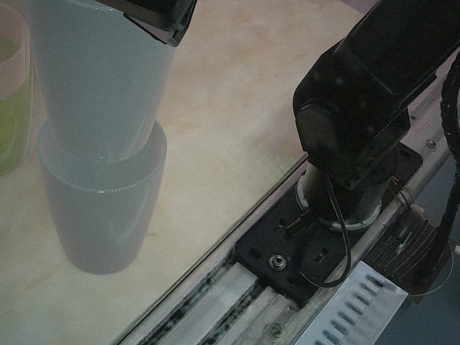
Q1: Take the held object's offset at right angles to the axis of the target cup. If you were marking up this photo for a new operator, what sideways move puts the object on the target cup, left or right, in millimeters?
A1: Right, 1 mm

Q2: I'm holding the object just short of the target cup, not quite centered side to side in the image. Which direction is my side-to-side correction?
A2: Rightward.

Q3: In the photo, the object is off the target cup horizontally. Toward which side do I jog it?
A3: The right side

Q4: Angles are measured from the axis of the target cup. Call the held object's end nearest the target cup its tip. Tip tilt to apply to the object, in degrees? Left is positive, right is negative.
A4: -2°

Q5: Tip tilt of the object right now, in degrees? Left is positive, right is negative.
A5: +2°

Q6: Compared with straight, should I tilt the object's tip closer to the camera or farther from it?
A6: Farther from the camera.

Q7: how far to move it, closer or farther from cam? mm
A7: farther, 4 mm

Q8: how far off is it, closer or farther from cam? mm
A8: closer, 4 mm

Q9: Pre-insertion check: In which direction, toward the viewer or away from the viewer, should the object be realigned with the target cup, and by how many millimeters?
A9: Away from the viewer, 4 mm
